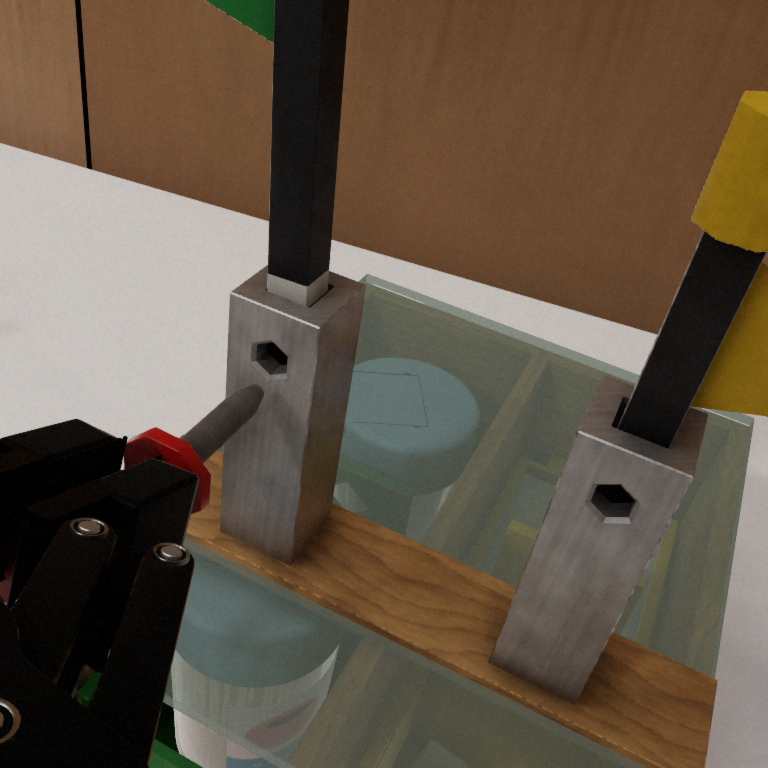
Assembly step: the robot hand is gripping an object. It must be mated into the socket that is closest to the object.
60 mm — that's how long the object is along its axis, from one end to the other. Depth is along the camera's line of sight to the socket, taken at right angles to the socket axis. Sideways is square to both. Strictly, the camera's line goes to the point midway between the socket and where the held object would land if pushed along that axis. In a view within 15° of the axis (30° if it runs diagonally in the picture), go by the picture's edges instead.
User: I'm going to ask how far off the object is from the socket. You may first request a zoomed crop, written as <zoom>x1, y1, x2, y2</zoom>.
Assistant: <zoom>130, 300, 330, 500</zoom>
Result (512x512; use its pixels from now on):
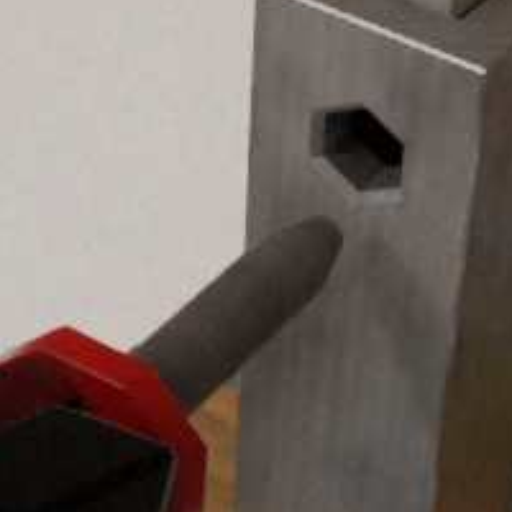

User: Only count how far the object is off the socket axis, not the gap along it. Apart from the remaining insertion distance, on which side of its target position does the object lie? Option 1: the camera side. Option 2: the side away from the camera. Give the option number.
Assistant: 2

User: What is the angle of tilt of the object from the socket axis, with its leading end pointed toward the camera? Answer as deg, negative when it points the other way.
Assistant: 0

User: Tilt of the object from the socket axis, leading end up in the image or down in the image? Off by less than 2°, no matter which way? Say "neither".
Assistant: neither

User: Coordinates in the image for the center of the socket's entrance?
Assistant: (357, 154)

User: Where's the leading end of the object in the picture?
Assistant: (326, 233)

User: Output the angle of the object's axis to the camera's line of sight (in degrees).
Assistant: 47

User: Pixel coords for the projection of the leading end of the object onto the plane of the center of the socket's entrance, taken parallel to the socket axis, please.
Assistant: (357, 203)
